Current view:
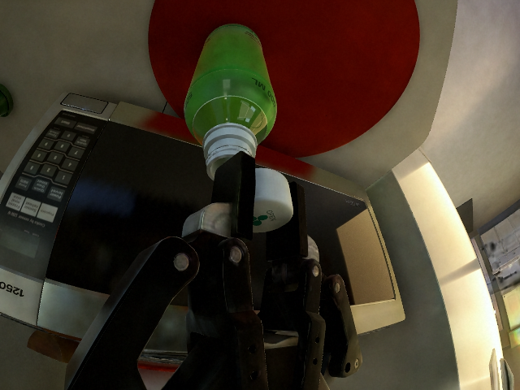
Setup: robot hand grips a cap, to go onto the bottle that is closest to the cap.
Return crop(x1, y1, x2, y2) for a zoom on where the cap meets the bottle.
crop(160, 90, 350, 280)
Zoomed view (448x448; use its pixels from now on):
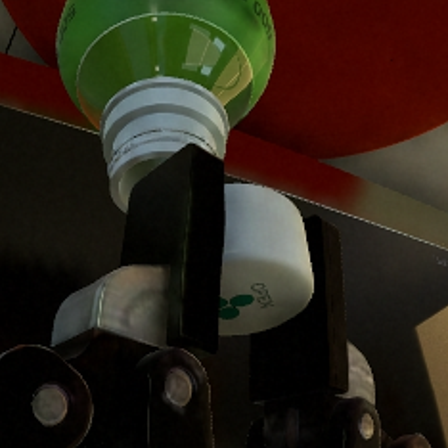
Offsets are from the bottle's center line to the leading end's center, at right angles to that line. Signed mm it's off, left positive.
-14.0 mm
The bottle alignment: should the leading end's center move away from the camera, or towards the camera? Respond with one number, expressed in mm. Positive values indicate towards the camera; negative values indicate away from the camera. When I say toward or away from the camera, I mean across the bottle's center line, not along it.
-3.3
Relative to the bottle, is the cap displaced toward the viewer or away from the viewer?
Toward the viewer
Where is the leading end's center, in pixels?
[230, 229]
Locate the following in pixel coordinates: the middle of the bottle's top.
[163, 190]
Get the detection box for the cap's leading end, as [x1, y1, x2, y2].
[157, 180, 302, 270]
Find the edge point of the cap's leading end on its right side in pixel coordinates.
[301, 226]
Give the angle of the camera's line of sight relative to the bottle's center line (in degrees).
48
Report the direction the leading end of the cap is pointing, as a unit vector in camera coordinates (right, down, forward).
[-0.09, -0.80, 0.59]
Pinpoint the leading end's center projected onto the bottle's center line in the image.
[163, 242]
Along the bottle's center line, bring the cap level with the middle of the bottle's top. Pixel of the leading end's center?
[225, 177]
